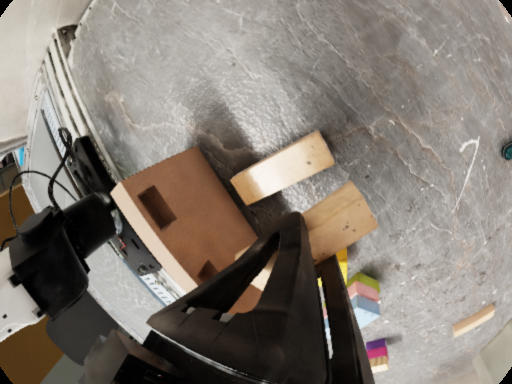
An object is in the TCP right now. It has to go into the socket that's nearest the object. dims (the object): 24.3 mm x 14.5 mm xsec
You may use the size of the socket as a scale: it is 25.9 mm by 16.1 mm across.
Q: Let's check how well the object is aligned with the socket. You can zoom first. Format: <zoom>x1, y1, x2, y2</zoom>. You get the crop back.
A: <zoom>140, 104, 420, 384</zoom>
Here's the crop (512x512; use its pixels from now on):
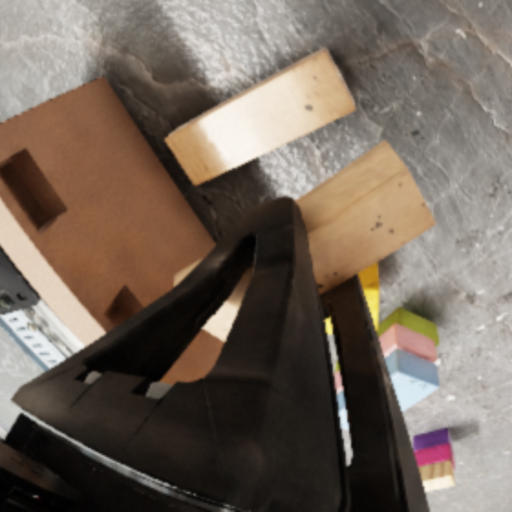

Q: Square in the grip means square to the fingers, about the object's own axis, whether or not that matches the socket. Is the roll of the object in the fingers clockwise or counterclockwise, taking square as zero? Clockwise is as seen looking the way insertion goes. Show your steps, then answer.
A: Across its leading end, its midline runs from (199, 292) to (199, 327)
Square in the fingers, that would run from (201, 293) to (197, 326)
So it's rolled about 7° counterclockwise
Final answer: Counterclockwise

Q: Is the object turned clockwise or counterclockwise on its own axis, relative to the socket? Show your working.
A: Across its leading end, its midline runs from (199, 292) to (199, 327)
Matched to the socket, that would run from (203, 295) to (194, 324)
So it's rolled about 16° counterclockwise
Final answer: Counterclockwise

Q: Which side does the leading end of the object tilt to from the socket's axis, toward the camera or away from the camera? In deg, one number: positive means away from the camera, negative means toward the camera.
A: -3

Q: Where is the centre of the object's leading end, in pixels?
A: (199, 309)

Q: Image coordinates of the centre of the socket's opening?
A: (136, 324)

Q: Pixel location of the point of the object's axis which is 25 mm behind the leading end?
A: (263, 275)

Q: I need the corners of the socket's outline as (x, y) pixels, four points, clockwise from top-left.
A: (124, 283), (165, 332), (149, 363), (103, 313)

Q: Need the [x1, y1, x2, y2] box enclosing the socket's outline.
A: [103, 283, 165, 363]

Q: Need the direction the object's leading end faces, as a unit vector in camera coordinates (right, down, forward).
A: [-0.77, 0.56, 0.32]

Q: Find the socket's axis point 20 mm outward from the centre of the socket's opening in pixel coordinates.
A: (178, 314)

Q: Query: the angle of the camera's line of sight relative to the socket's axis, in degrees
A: 45

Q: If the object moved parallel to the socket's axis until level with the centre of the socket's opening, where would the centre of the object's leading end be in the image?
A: (139, 322)

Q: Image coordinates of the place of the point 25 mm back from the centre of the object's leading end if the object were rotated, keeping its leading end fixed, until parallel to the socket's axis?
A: (267, 290)

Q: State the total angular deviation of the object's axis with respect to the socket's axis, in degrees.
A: 12
